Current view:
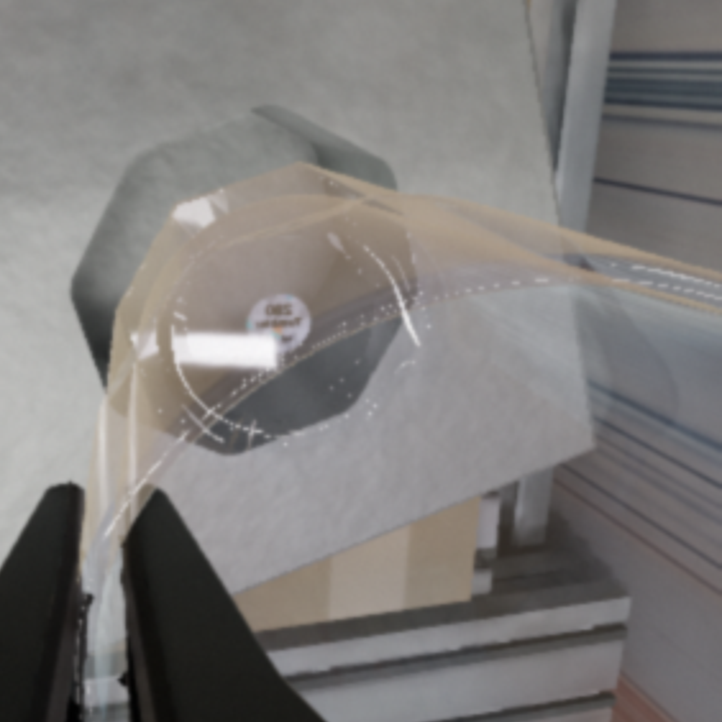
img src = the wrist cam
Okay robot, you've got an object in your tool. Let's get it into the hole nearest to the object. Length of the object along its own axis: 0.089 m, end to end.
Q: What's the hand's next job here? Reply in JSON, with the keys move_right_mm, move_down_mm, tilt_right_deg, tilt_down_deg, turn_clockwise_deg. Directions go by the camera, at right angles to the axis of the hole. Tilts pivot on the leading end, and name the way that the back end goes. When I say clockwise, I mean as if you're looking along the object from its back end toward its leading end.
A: {"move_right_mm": -2.3, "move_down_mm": -3.5, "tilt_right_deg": 9, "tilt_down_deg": -3, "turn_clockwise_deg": 0}
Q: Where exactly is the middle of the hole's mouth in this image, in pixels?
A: [250, 290]
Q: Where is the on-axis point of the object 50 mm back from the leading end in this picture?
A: [359, 449]
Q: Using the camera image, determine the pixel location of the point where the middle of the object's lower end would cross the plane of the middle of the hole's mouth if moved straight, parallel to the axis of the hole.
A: [259, 305]
